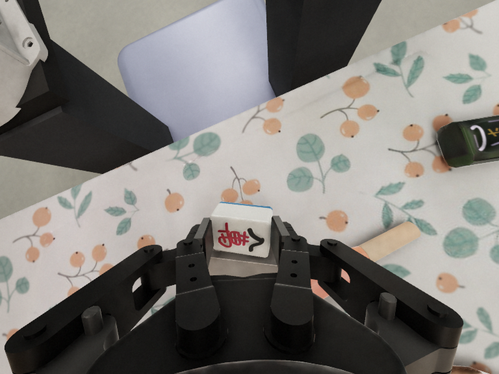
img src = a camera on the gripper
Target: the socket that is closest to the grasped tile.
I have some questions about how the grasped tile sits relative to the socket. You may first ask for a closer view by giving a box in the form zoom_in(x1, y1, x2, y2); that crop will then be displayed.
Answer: zoom_in(180, 170, 300, 290)
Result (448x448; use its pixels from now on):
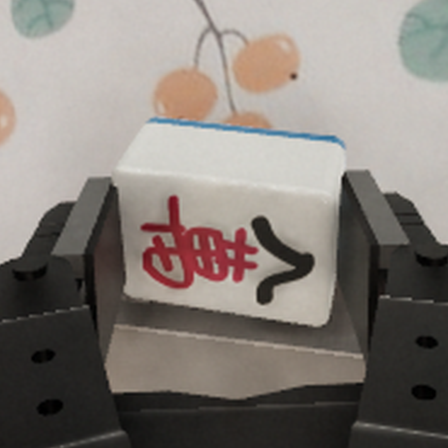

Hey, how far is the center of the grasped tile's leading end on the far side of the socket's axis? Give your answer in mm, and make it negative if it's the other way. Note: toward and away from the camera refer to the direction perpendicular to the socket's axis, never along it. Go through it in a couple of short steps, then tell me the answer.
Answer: Leading end at (234, 279), socket at (232, 275)
Gap along the axis ≈ 1.3 mm
Pushed straight in, it lands at (234, 283)
Its miss has a component of 8.3 px closer to the camera
Scale that way ≈ 3.13 px/mm
Offset = 8.3 / 3.13 = 2.7 mm
=> -2.7

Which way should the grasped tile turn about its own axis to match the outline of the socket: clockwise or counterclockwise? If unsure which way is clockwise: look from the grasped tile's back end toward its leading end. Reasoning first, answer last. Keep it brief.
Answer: Across its leading end, its midline runs from (140, 265) to (333, 293)
Matched to the socket, that would run from (138, 269) to (333, 289)
So it's rolled about 4° clockwise
=> counterclockwise

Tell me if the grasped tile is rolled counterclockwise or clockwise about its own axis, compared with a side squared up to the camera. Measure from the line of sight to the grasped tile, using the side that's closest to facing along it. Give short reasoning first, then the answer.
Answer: Across its leading end, its midline runs from (140, 265) to (333, 293)
Square to the camera, that would run from (134, 282) to (333, 276)
So it's rolled about 14° clockwise
=> clockwise

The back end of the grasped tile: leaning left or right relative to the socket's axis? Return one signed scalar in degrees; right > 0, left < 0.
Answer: -1

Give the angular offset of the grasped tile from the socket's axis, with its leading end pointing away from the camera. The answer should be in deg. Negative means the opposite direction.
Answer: 1

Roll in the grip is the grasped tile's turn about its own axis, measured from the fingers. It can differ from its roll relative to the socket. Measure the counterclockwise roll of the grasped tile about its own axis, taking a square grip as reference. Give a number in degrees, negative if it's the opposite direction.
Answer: -15
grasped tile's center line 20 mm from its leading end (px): (233, 202)
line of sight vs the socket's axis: 50°
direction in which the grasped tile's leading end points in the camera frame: [0.00, 0.90, 0.43]
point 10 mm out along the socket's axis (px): (233, 238)
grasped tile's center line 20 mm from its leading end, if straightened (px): (235, 201)
